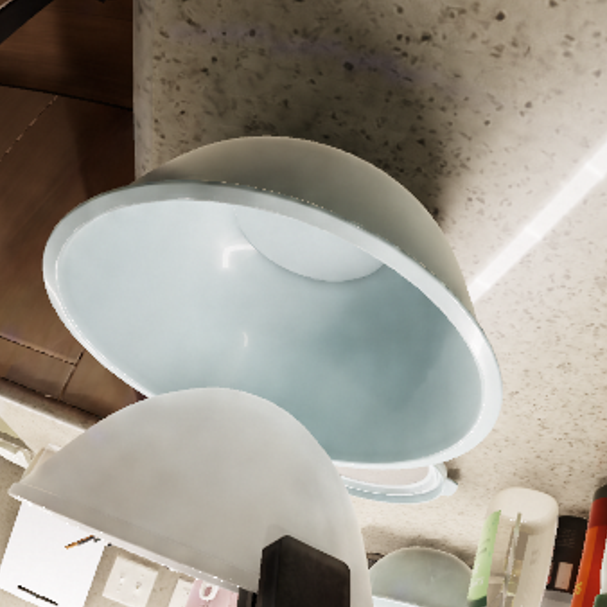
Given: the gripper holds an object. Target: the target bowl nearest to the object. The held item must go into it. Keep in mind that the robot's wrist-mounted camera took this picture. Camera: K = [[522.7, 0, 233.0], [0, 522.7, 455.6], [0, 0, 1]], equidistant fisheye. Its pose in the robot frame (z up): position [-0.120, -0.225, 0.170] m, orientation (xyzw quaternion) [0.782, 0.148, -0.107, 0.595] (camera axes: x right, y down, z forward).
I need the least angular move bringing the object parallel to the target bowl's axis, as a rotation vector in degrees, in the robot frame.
[-1, 0, 0]
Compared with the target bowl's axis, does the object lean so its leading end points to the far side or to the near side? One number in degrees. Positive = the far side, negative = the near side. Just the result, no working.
-1
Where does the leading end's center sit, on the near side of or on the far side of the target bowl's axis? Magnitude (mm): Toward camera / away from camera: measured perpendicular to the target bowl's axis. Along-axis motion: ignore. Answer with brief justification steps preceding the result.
Leading end at [251, 410], target bowl at [259, 365]
Gap along the axis ≈ 22.2 mm
Pushed straight in, it lands at [271, 359]
Its miss has a component of 10.4 px to the near side
Scale that way ≈ 1.16 px/mm
Offset = 10.4 / 1.16 = 9.0 mm
Answer: Near side, 9.0 mm
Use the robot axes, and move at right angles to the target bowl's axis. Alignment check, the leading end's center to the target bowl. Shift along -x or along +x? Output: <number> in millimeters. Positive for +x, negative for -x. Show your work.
Move right ≈ -3.5 mm, along [1.00, 0.00, 0.00]
Move to the far side ≈ 9.0 mm, along [0.00, -1.00, 0.00]
x: -3.5 × 1.0 + 9.0 × 0.0 = -3.5 mm
Answer: -3.5
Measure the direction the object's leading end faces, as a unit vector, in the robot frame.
[0.01, 0.01, -1.00]
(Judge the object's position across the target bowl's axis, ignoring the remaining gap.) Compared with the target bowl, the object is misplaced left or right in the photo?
Right
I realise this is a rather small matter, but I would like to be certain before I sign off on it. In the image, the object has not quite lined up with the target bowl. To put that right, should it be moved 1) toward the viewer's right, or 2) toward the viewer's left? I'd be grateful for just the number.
2
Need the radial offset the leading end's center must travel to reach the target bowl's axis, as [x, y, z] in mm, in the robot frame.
[-3.5, -9.0, 0.0]
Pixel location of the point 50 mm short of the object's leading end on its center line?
[200, 541]
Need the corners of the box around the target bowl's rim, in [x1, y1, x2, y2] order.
[60, 201, 480, 459]
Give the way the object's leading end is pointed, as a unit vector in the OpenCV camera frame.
[0.35, -0.90, 0.26]
